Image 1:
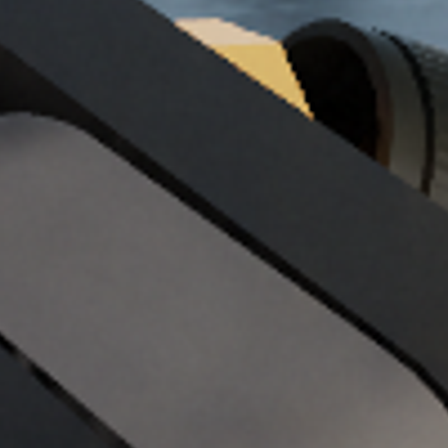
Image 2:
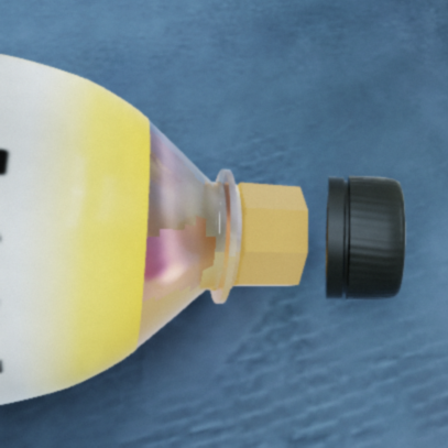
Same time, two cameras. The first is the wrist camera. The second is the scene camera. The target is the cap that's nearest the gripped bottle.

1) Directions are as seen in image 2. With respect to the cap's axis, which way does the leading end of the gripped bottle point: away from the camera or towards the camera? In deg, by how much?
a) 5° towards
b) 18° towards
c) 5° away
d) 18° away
d

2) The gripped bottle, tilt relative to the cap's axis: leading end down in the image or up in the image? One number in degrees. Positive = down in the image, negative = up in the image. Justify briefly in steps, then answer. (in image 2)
Leading end at (294, 237)
50 mm back along its center line: (43, 229)
If it were straight, that would be at (63, 234)
The difference has a component of 4.7 px up in the image
At about 4.8 px/mm, that's 4.7 / 4.8 = 1.0 mm
Its tail end leans asin(1.0 / 50) = 1° that way, so its leading end points down in the image
=> 1
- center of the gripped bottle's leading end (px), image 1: (233, 141)
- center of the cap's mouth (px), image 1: (297, 159)
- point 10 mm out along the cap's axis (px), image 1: (211, 137)
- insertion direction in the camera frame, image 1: [0.92, 0.25, 0.30]
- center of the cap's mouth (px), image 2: (326, 237)
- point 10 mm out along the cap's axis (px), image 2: (283, 237)
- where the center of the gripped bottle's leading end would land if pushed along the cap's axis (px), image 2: (326, 237)
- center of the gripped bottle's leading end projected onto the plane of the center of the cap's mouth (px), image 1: (297, 157)
